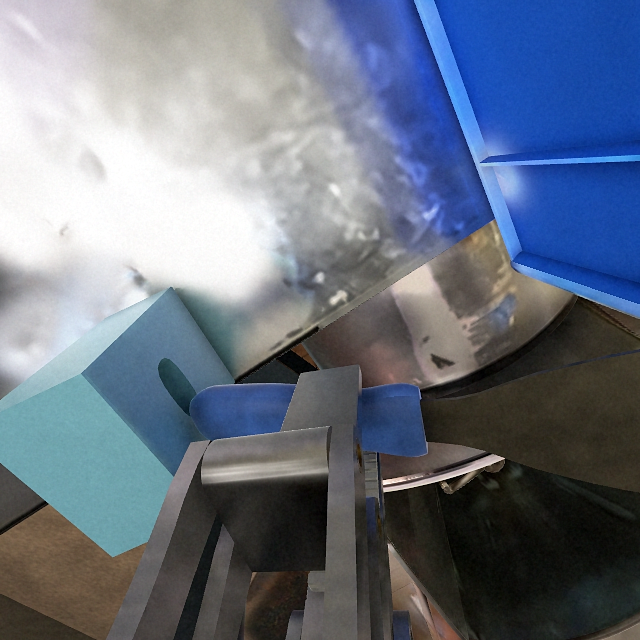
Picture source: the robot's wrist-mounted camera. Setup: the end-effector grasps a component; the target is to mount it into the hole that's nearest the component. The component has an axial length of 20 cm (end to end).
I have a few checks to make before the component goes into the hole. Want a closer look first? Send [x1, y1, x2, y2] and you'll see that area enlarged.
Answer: [100, 280, 440, 620]
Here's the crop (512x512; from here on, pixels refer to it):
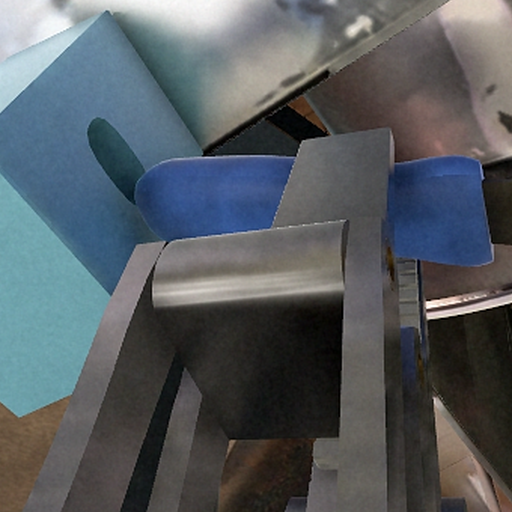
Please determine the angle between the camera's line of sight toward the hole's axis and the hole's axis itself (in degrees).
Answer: 62°
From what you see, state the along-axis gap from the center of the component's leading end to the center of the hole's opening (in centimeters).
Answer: 0.4 cm
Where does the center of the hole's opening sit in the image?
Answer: (121, 163)
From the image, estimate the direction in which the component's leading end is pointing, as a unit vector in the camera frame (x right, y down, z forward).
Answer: [-0.92, 0.09, 0.38]
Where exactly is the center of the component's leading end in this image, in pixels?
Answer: (147, 204)
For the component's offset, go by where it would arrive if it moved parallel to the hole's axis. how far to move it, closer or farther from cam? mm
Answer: farther, 3 mm
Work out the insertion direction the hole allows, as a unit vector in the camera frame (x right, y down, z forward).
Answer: [-0.91, 0.42, 0.04]
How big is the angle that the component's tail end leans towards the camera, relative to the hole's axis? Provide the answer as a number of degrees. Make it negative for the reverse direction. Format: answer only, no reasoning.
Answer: +20
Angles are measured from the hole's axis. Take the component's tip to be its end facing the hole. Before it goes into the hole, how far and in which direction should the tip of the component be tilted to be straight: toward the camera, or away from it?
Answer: 20° toward the camera
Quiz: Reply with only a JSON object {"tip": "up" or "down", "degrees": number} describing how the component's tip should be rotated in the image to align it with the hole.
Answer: {"tip": "down", "degrees": 19}
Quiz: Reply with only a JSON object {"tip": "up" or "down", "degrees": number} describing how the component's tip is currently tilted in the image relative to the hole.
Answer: {"tip": "up", "degrees": 19}
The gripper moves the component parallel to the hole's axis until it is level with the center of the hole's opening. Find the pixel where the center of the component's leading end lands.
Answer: (135, 209)
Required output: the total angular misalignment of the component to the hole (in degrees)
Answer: 27°
